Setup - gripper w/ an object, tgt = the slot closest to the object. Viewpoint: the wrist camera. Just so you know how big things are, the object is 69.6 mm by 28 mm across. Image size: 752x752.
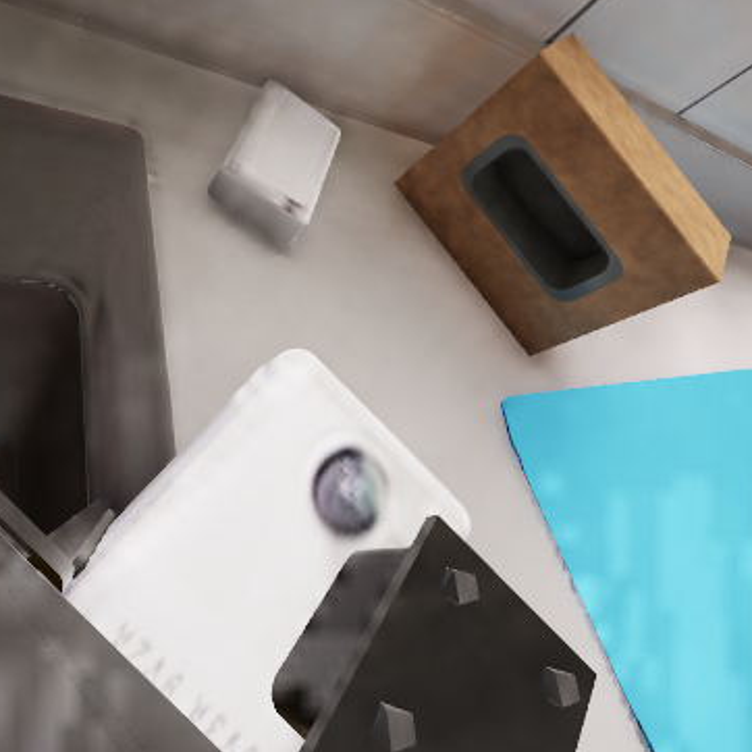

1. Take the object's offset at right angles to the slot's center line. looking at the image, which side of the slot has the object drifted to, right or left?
right

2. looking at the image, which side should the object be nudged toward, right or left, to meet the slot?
left

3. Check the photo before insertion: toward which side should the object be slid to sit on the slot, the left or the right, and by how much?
The left, 2.3 mm

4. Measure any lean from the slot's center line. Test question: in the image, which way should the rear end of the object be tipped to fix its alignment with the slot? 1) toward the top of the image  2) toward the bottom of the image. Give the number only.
1

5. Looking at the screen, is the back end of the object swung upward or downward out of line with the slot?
downward

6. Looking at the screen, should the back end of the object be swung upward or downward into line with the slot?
upward

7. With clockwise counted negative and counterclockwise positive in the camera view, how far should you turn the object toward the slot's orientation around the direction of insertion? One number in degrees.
-2°

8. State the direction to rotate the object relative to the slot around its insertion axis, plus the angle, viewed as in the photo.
clockwise, 2°

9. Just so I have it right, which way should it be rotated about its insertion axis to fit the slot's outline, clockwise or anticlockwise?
Clockwise

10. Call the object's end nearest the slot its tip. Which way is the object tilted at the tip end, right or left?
Right

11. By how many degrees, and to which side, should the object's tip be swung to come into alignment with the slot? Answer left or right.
4 degrees, left
